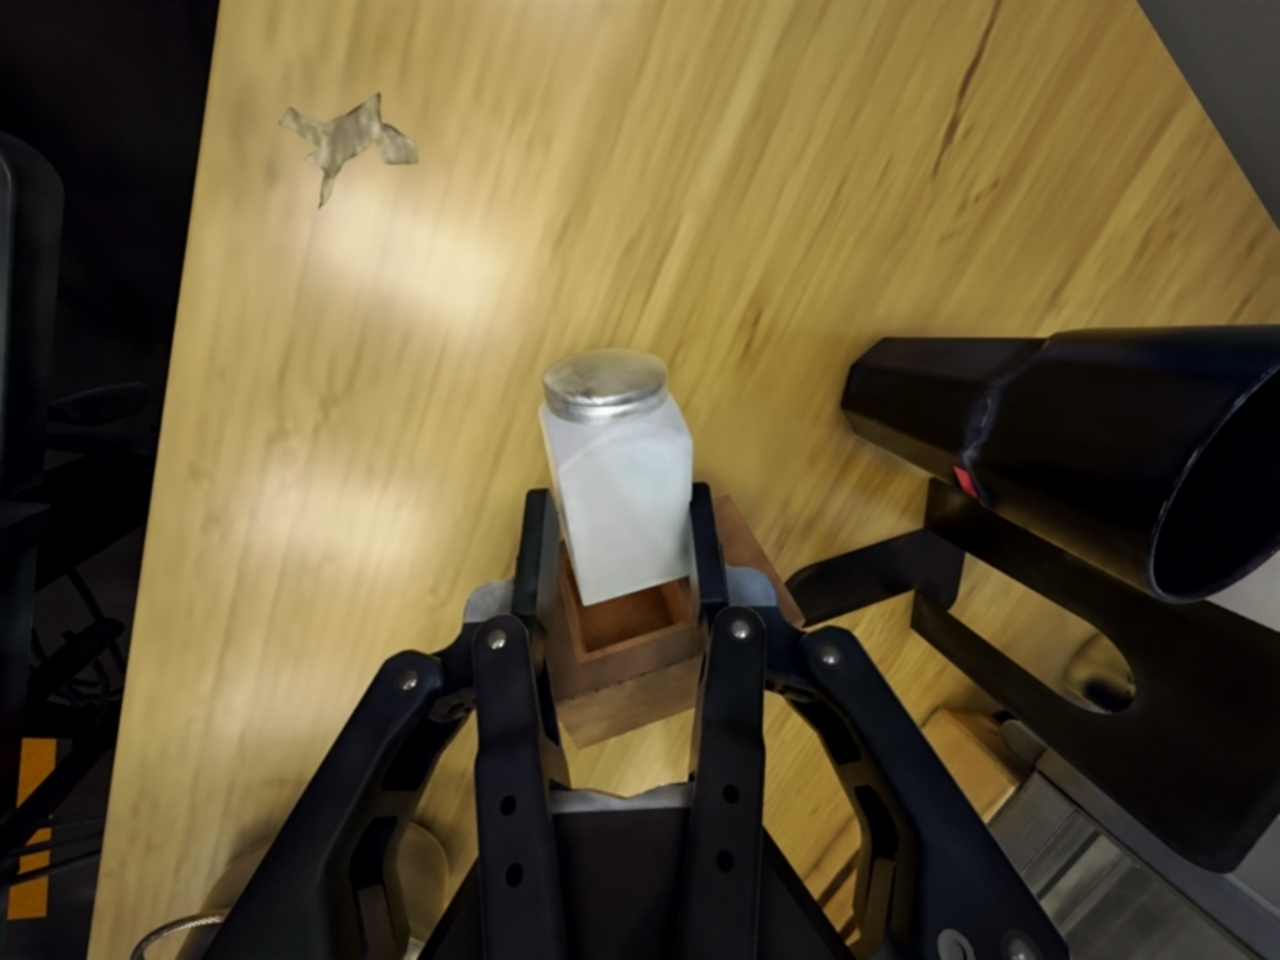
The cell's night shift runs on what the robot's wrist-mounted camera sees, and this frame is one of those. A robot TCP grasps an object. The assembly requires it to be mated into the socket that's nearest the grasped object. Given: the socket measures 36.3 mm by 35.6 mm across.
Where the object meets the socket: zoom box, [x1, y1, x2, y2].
[460, 290, 930, 760]
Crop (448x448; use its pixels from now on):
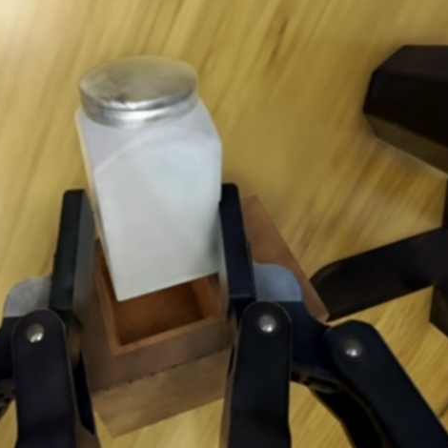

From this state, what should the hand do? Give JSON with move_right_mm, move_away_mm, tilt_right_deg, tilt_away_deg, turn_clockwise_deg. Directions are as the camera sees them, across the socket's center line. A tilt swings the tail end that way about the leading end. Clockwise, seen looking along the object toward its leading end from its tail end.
{"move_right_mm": -1.0, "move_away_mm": -7.4, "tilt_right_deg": -1, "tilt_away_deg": -11, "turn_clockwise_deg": 1}

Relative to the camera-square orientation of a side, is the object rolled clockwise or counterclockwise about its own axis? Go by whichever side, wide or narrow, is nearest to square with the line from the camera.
counterclockwise

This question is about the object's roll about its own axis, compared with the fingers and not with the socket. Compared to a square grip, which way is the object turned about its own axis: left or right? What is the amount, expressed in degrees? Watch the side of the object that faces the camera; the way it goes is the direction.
right, 17°

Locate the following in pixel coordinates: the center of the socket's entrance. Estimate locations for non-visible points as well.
[156, 283]

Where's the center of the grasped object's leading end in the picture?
[155, 251]

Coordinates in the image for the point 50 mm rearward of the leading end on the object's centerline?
[143, 127]

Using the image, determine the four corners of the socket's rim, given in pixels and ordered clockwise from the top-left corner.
[97, 257], [187, 231], [222, 313], [117, 347]

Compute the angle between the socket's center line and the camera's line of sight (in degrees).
29°

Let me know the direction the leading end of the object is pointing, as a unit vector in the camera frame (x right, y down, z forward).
[0.05, 0.81, 0.59]

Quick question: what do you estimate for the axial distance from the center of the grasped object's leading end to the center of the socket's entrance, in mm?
9.2 mm

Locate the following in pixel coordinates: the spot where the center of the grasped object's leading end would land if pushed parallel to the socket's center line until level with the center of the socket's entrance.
[156, 265]

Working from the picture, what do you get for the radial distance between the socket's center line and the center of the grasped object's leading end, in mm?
7.5 mm
